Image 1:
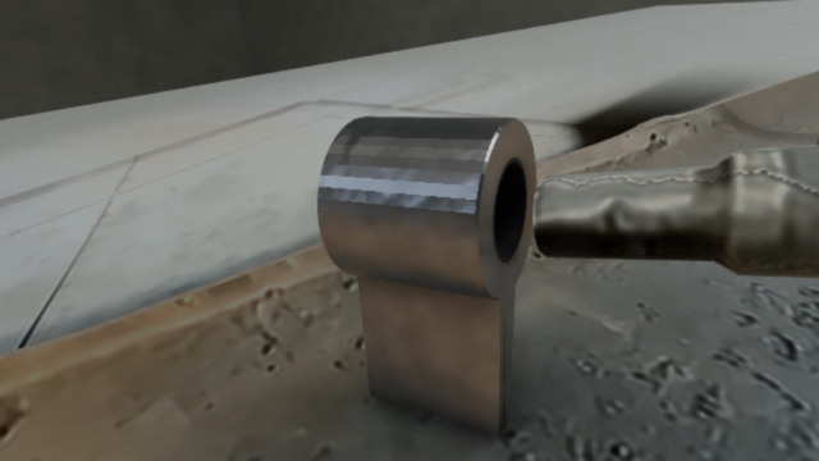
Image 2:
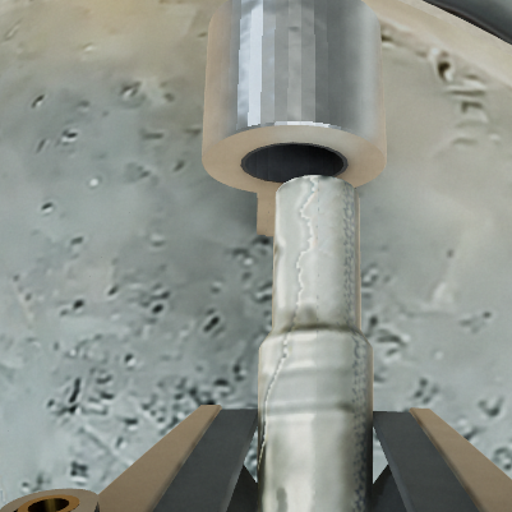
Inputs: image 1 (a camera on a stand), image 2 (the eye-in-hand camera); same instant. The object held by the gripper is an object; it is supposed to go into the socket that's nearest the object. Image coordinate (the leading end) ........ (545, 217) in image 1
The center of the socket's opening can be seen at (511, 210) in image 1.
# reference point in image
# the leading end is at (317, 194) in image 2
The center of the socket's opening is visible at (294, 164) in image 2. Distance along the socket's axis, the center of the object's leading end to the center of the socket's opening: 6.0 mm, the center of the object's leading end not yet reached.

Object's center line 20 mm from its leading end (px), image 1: (644, 215)
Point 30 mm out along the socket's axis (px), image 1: (664, 224)
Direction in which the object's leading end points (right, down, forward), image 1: [-0.85, 0.00, 0.52]
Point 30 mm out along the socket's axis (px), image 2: (294, 295)
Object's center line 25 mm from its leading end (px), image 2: (316, 299)
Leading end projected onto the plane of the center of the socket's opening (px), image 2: (316, 169)
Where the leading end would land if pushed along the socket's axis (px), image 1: (518, 214)
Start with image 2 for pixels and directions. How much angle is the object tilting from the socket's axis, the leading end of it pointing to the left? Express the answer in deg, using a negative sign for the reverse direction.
0
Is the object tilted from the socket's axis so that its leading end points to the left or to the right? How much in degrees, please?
0 degrees
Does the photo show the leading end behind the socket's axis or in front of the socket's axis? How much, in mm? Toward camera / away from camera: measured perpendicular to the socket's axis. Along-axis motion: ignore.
3 mm behind
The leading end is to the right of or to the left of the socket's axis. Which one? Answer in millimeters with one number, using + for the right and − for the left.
5
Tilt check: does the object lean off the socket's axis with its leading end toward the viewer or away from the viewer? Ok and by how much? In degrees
7 degrees away
